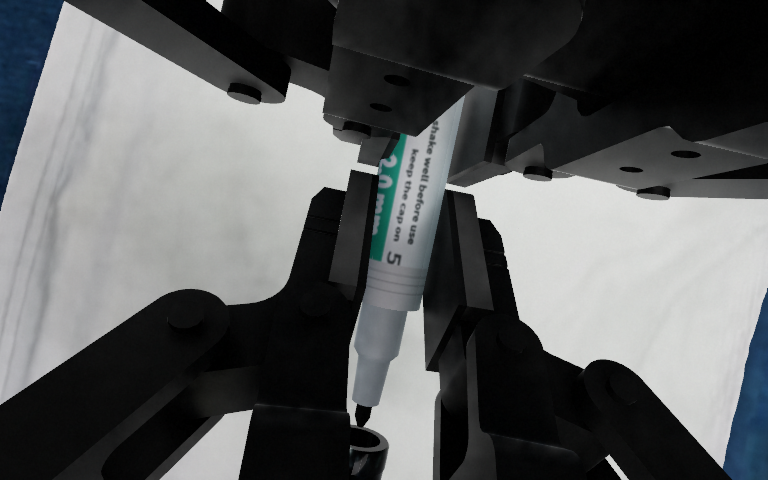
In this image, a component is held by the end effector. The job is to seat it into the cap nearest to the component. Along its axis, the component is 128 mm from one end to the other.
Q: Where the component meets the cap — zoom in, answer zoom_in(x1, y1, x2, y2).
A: zoom_in(280, 310, 450, 480)
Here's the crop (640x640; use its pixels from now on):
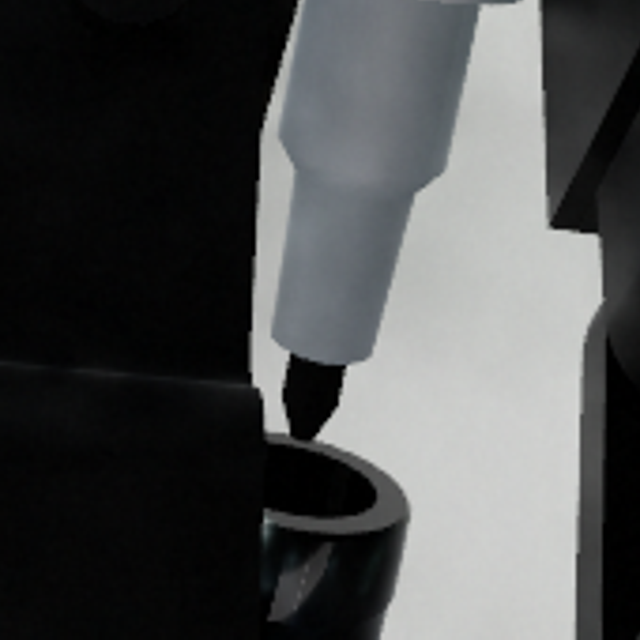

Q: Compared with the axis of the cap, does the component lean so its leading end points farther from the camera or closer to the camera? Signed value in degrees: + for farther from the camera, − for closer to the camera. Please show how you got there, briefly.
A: If it were straight, the component would be seen about 70° from end-on
It's seen about 65° from end-on
Its rear end leans 70 - 65 = 5° closer to the camera, so its leading end points farther from the camera
Answer: 5

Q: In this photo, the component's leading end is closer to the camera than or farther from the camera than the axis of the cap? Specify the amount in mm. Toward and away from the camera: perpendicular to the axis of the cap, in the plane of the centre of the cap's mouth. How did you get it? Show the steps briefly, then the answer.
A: Leading end at (301, 437), cap at (291, 478)
Gap along the axis ≈ 3.3 mm
Pushed straight in, it lands at (291, 488)
Its miss has a component of 9.6 px closer to the camera
Scale that way ≈ 5.93 px/mm
Offset = 9.6 / 5.93 = 1.6 mm
Answer: closer, 1.6 mm

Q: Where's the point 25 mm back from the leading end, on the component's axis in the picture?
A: (378, 67)

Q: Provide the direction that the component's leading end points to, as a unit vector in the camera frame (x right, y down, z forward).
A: [-0.20, 0.98, 0.07]

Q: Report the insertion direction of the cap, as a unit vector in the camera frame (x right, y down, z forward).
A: [-0.21, 0.98, -0.03]

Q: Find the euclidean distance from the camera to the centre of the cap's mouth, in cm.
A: 12.9 cm

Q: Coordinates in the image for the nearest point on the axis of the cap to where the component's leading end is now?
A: (302, 428)
